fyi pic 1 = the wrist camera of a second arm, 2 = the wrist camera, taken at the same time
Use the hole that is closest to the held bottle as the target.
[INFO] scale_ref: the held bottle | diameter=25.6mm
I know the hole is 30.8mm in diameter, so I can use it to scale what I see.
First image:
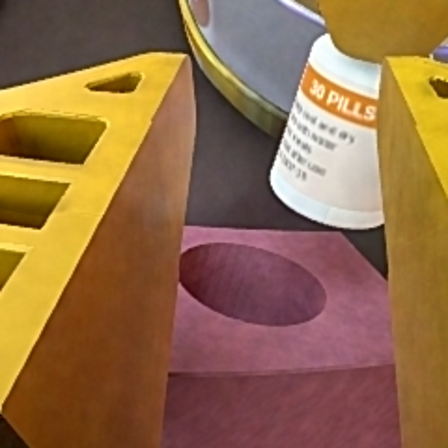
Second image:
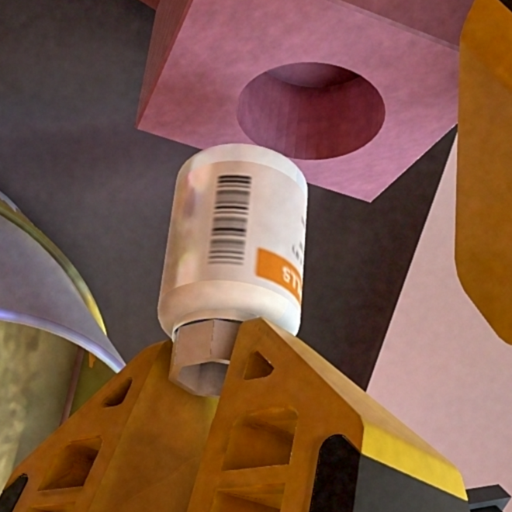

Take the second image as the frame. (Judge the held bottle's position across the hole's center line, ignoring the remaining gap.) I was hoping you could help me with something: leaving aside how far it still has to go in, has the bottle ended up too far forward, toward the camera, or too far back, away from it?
forward

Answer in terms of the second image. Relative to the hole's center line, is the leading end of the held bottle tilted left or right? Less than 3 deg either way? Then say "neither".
neither

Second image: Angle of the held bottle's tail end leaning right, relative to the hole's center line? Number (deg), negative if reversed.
1

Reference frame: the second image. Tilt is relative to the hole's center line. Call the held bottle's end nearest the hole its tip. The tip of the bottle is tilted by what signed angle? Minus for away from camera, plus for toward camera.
-4°
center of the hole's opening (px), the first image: [251, 281]
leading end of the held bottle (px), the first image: [330, 197]
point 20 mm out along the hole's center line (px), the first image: [276, 199]
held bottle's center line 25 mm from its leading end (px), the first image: [368, 88]
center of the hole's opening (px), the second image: [309, 115]
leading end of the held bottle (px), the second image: [242, 184]
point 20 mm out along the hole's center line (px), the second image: [301, 197]
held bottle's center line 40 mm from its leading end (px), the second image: [223, 370]
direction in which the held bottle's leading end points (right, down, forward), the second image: [0.11, -0.91, 0.41]
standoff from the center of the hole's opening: 20.3 mm
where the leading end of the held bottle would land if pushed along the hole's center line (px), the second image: [252, 100]
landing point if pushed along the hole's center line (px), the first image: [303, 278]

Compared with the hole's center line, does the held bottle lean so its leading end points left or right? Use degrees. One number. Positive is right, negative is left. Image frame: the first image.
-2

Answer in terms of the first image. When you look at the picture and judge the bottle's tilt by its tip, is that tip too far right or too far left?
The tip is too far left.

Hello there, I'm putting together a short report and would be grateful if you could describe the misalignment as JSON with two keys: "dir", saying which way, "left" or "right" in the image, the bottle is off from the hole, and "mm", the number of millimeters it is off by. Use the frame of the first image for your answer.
{"dir": "right", "mm": 9.9}

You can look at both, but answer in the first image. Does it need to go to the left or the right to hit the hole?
left

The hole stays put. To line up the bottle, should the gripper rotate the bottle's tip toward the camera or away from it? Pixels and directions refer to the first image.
Rotate the tip 3° toward the camera.
